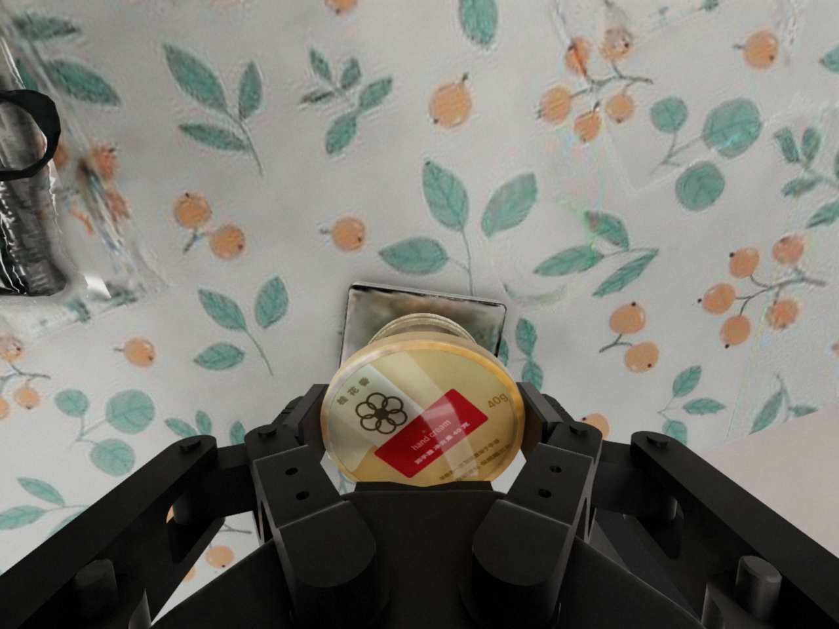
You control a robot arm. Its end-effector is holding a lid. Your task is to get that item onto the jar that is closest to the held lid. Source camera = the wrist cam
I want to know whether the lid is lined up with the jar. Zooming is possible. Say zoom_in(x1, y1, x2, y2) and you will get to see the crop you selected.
zoom_in(180, 180, 580, 580)
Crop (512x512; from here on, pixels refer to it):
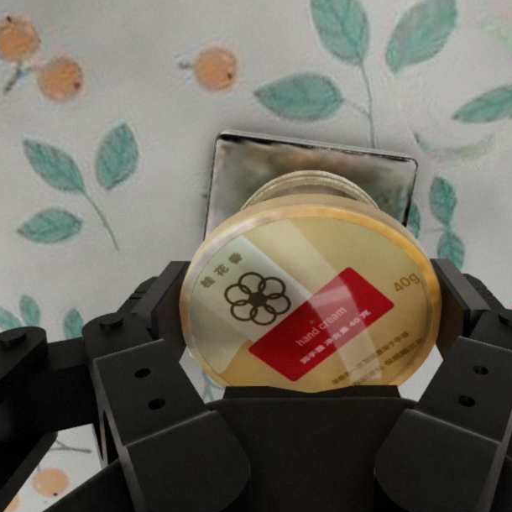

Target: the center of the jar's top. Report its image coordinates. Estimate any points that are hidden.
(310, 259)

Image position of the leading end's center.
(310, 305)

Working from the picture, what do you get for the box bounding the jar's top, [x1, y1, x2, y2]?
[228, 178, 392, 335]

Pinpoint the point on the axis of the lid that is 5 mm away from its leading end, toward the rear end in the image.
(310, 317)

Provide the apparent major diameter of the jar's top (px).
164

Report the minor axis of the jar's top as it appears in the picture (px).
155

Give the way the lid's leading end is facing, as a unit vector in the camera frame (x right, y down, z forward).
[0.00, -0.41, 0.91]

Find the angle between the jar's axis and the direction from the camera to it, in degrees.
20

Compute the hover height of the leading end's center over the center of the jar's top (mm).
63.7

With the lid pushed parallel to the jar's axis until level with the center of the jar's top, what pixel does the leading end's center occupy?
(308, 239)

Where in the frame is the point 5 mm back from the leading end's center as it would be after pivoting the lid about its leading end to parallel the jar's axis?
(310, 313)

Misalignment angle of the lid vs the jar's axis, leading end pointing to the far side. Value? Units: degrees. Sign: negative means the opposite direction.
-15

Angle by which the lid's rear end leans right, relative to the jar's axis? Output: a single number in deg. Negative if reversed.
-1

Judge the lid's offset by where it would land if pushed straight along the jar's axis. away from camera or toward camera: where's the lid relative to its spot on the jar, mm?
toward camera, 9.1 mm
